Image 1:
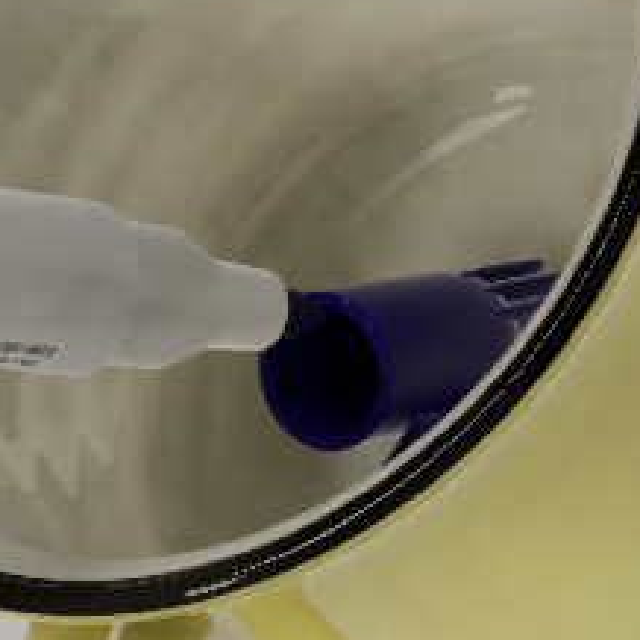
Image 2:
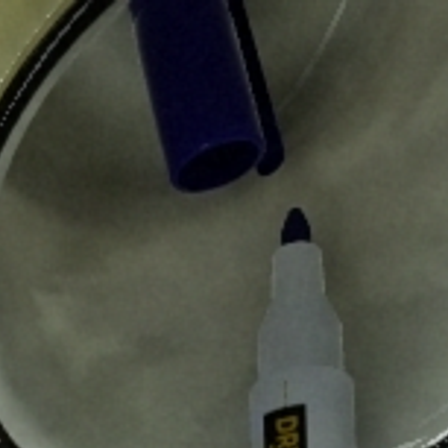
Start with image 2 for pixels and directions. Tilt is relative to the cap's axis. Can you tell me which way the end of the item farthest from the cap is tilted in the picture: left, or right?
Left
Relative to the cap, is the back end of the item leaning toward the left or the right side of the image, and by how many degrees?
Toward the left side, 11.5 degrees
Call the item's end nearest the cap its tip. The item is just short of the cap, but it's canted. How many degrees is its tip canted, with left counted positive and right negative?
-11.5°
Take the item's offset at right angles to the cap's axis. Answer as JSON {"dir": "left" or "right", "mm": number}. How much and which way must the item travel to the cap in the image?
{"dir": "left", "mm": 10}
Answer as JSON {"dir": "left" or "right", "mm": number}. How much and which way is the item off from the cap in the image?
{"dir": "right", "mm": 10}
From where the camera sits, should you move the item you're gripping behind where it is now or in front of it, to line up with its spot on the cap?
Behind
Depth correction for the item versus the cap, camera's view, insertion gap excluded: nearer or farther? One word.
farther
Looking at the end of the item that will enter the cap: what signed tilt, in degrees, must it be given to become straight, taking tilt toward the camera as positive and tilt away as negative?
11.7°
